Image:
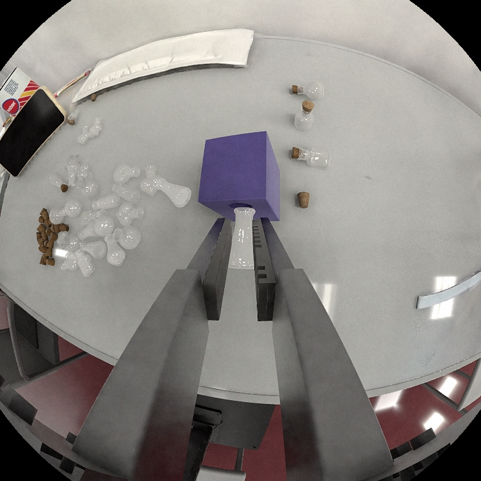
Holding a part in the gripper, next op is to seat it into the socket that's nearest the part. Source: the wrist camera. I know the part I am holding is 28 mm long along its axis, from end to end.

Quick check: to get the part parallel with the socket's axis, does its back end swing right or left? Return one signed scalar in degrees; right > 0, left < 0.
0
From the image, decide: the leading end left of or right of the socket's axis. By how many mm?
Right, 2.3 mm
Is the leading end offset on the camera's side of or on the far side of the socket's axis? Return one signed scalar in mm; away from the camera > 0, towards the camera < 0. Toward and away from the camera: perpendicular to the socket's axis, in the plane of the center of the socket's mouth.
-4.0
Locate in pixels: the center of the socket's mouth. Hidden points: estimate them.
(240, 206)
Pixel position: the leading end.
(244, 209)
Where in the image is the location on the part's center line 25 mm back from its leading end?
(242, 261)
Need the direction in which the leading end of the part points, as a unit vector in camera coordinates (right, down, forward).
[0.05, -0.99, 0.10]
